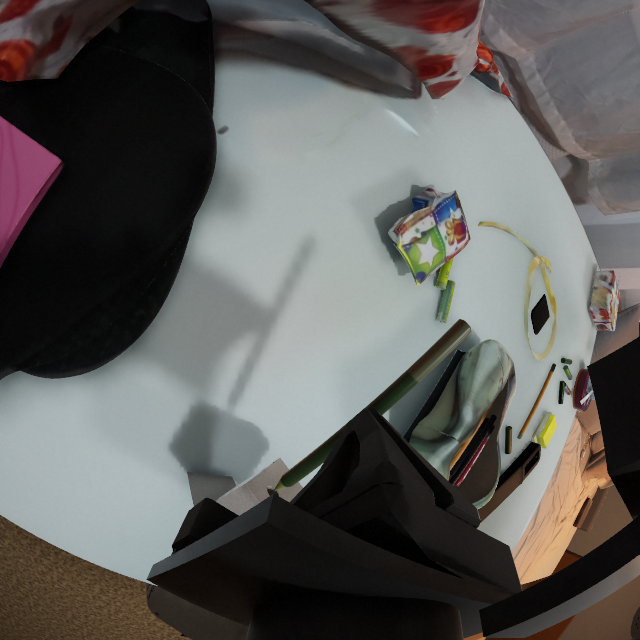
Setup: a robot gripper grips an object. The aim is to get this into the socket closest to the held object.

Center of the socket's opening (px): (273, 492)
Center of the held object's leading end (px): (274, 490)
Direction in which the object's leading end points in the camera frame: [-0.69, 0.70, 0.19]
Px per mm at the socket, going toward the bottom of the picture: 1.7
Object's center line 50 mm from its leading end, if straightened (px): (342, 445)
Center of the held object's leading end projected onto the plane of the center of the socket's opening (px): (272, 491)

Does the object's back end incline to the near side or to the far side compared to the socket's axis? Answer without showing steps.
Near side

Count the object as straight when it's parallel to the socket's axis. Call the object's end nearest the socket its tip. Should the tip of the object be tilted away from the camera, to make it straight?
No

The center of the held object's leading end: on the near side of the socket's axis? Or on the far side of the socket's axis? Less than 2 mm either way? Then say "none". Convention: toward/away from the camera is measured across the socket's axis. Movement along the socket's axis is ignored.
none
